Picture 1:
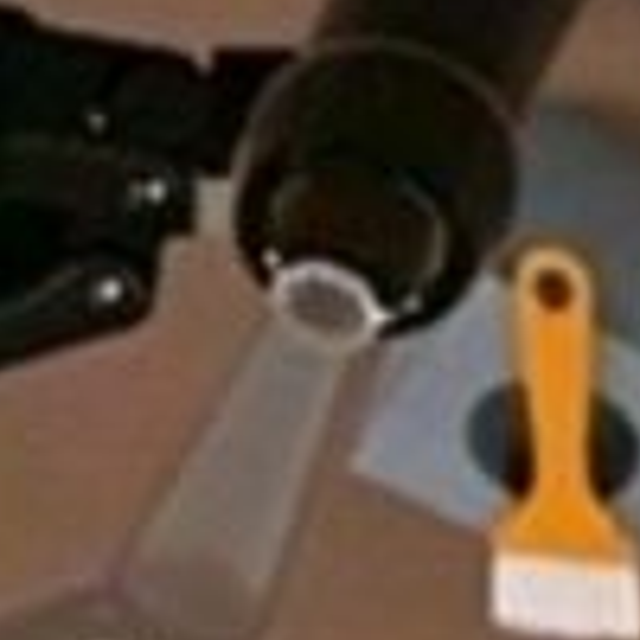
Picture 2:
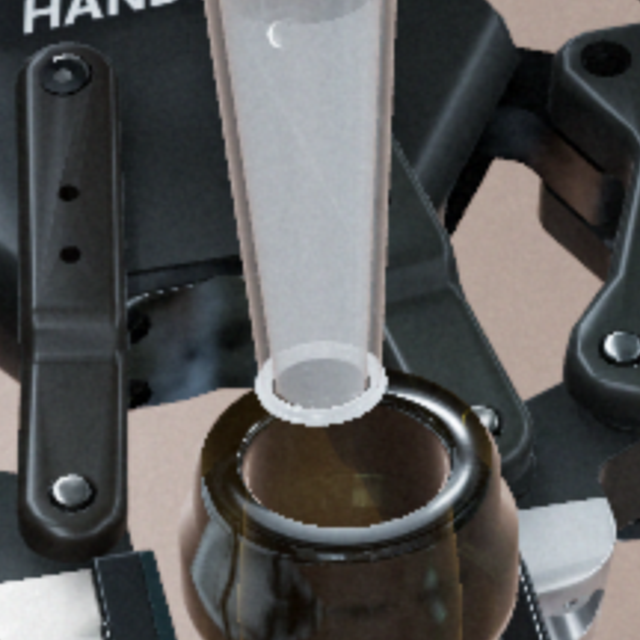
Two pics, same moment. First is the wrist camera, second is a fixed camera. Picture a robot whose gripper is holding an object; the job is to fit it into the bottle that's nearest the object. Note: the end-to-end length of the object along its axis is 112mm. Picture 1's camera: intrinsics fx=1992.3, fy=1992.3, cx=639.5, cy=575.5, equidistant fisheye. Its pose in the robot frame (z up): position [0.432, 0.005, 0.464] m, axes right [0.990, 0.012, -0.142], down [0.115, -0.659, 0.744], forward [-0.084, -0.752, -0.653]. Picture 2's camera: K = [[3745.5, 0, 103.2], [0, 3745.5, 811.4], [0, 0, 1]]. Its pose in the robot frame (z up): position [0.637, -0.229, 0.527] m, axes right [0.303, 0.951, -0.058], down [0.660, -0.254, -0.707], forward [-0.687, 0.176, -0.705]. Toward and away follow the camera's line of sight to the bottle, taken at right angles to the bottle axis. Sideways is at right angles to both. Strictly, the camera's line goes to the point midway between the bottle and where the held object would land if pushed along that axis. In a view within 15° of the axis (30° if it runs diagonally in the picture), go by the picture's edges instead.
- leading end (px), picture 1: (327, 303)
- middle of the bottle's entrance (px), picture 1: (351, 245)
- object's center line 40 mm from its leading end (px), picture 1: (199, 572)
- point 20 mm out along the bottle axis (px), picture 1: (305, 366)
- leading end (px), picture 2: (321, 390)
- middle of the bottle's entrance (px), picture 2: (345, 456)
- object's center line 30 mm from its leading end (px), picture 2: (306, 111)
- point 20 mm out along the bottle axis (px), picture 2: (342, 287)
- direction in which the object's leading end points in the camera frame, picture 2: [0.08, 0.75, 0.66]
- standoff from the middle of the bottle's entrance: 7.9 mm
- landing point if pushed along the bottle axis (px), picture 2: (322, 455)
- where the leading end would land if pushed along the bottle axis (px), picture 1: (344, 258)
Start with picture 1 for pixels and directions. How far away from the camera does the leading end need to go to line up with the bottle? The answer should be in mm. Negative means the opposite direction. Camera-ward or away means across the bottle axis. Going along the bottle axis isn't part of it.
-2.2
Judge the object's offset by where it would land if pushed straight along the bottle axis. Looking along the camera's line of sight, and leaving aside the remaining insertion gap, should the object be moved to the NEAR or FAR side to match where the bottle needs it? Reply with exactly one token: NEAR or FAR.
NEAR
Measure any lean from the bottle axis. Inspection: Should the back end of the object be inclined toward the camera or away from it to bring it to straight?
The back end should be inclined 1.6° toward the camera.
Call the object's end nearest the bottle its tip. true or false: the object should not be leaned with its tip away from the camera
false
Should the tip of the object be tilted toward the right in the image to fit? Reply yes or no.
no
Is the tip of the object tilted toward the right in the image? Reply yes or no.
yes
